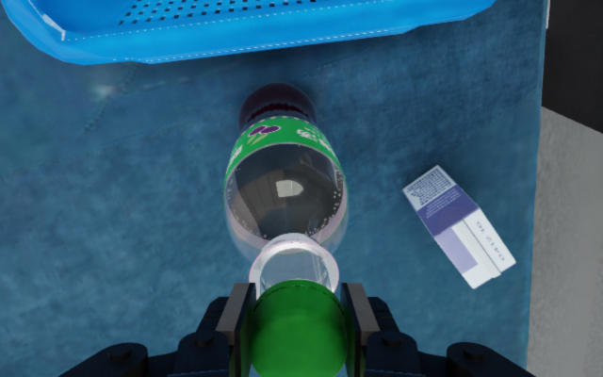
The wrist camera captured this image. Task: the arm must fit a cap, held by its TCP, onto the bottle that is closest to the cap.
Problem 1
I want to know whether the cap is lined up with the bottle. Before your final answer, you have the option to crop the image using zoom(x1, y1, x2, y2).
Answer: zoom(230, 237, 370, 377)
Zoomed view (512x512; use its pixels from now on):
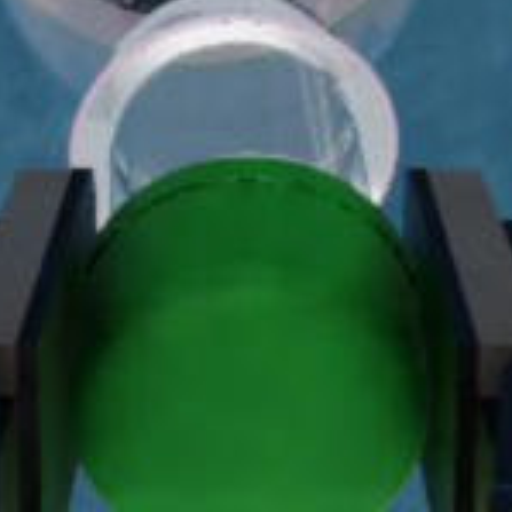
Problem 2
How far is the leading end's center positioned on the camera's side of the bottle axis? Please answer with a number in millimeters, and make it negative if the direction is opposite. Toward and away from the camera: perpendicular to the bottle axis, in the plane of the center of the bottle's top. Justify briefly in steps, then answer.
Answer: Leading end at (248, 301), bottle at (246, 264)
Gap along the axis ≈ 2.0 mm
Pushed straight on, it lands at (246, 286)
Its miss has a component of 21.0 px away from the camera
Scale that way ≈ 8.58 px/mm
Offset = 21.0 / 8.58 = 2.4 mm
=> -2.4
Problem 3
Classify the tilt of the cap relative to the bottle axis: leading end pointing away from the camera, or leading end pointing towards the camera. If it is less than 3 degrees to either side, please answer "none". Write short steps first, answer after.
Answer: Leading end at (248, 301)
10 mm back along its center line: (248, 373)
If it were straight, that would be at (256, 381)
The difference has a component of 8.1 px towards the camera
At about 8.92 px/mm, that's 8.1 / 8.92 = 0.9 mm
Its back end leans asin(0.9 / 10) = 5° that way, so its leading end points away from the camera
=> Away
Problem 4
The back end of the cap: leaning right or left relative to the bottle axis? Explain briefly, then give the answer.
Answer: Leading end at (248, 301)
10 mm back along its center line: (248, 373)
If it were straight, that would be at (256, 381)
The difference has a component of 7.1 px left
At about 11.74 px/mm, that's 7.1 / 11.74 = 0.6 mm
Its back end leans asin(0.6 / 10) = 3° that way, so its leading end points right
=> Left
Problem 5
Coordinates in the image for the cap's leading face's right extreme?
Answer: (416, 288)
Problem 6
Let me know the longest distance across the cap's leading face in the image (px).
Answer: 336
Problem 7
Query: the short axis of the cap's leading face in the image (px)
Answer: 281
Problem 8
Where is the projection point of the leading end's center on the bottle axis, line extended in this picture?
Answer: (247, 279)
